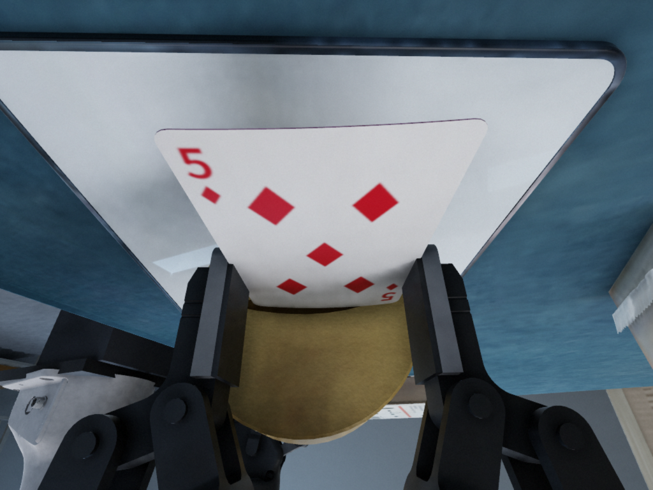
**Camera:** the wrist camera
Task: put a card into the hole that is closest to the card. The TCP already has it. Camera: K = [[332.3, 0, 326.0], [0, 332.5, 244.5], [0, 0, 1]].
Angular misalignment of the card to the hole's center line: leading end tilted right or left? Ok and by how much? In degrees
2° right

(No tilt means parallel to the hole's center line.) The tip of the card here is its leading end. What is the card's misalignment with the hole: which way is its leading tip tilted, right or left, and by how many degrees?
Right, 2 degrees

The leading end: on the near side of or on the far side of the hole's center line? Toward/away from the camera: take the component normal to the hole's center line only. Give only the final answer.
near side

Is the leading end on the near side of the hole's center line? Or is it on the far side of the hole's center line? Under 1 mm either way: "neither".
near side

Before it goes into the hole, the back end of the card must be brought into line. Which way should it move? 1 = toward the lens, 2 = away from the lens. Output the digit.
2

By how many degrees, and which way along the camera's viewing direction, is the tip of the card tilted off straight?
3° away from the camera

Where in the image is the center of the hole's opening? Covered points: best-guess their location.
(305, 306)

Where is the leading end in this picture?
(326, 305)

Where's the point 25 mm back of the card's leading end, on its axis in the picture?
(325, 279)

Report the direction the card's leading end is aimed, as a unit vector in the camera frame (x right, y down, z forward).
[0.01, 0.49, 0.87]

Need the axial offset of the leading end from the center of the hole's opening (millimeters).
8

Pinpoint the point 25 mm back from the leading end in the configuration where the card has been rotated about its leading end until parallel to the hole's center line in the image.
(327, 274)

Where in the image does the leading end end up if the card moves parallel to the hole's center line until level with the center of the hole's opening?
(325, 313)
